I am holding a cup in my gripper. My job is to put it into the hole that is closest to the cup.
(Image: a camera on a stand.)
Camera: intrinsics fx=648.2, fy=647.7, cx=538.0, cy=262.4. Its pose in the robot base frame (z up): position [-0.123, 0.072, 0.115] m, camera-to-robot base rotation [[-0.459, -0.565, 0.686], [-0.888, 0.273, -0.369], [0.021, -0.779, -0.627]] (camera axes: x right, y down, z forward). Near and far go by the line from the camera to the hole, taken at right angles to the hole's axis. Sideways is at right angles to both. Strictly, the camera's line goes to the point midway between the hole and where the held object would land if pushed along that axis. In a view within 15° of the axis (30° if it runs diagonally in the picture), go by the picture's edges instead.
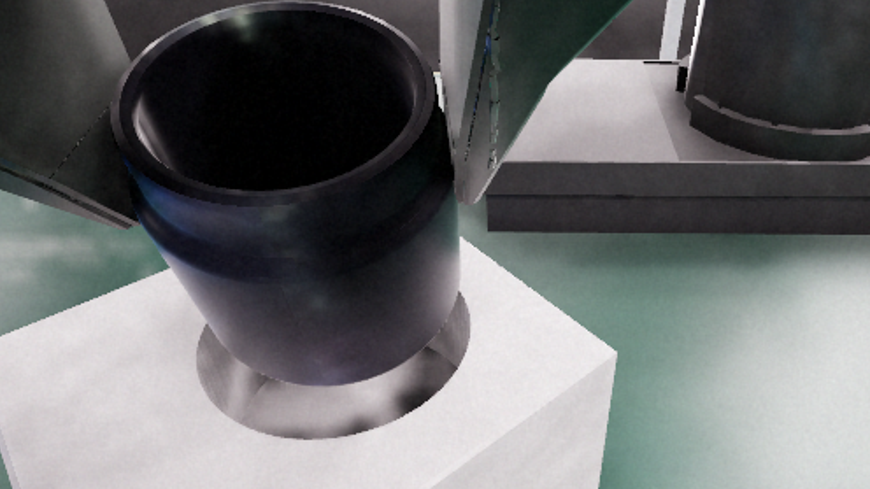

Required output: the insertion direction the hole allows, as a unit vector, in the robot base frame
[0.00, 0.00, -1.00]

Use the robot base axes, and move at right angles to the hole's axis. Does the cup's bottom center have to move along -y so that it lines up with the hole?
No

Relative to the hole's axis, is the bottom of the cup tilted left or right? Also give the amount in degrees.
3.1 degrees right

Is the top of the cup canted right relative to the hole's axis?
No

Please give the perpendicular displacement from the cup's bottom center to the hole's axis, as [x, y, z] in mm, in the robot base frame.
[-5.4, 2.1, 0.0]

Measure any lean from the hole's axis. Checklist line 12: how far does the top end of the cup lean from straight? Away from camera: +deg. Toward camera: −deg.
-15.1°

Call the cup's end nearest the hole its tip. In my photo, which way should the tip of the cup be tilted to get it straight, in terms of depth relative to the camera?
Toward the camera

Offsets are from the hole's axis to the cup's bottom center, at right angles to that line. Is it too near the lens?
No

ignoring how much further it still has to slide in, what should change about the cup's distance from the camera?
make it closer

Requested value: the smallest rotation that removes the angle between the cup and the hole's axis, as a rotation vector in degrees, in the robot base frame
[5, 15, 0]

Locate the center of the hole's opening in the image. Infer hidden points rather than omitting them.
(338,328)

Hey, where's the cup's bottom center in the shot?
(337,276)

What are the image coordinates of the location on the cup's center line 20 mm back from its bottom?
(308,186)

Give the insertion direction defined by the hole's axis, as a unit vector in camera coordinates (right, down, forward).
[-0.02, 0.78, 0.63]

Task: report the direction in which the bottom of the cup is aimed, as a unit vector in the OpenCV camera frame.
[-0.07, 0.59, 0.81]

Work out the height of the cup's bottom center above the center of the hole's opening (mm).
5.4

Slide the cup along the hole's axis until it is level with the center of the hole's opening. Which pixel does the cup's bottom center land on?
(343,302)
